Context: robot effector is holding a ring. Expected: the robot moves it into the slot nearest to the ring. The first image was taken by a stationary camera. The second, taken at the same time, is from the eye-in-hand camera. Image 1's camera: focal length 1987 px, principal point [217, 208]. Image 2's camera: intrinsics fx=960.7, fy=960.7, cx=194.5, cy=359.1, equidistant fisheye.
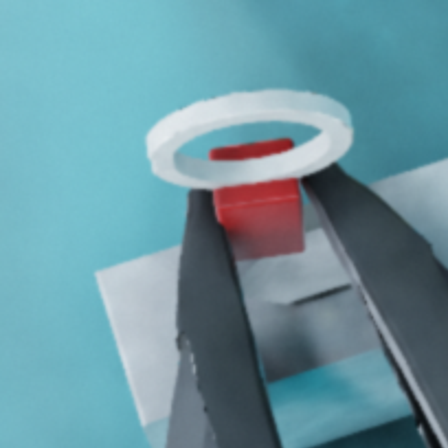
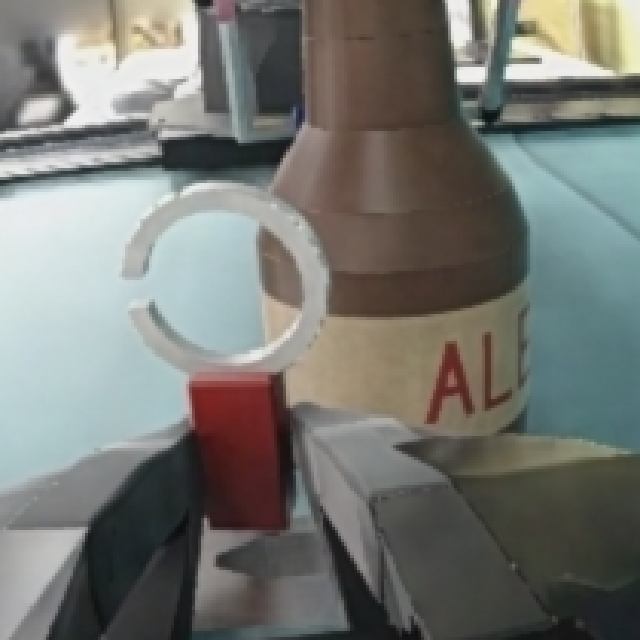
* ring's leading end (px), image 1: [263, 229]
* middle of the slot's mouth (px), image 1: [322, 262]
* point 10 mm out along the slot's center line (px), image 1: [320, 243]
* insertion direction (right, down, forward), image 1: [0.07, 0.35, 0.93]
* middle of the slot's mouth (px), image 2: [303, 553]
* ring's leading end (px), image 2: [253, 516]
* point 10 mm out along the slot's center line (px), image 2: [299, 502]
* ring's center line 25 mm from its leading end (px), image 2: [237, 386]
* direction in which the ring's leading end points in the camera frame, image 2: [0.13, 0.90, 0.42]
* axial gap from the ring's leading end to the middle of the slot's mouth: 0.3 cm
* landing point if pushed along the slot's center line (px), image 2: [255, 529]
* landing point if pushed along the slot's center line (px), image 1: [264, 234]
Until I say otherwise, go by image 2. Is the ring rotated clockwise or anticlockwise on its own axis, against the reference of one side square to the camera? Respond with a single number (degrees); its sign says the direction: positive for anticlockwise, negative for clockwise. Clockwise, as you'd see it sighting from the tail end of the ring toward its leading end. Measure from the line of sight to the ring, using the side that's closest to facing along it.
-14
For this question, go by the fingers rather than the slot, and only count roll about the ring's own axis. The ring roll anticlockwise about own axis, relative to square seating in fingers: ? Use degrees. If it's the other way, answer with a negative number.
-12
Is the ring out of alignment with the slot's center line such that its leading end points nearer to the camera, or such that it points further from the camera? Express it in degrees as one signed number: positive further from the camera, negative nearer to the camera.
1
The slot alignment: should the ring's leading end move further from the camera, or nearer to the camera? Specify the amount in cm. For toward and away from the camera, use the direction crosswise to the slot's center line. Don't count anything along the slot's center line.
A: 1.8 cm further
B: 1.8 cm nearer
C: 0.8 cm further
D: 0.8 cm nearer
D
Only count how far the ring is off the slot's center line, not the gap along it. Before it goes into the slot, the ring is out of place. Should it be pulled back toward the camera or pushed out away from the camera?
Pulled back
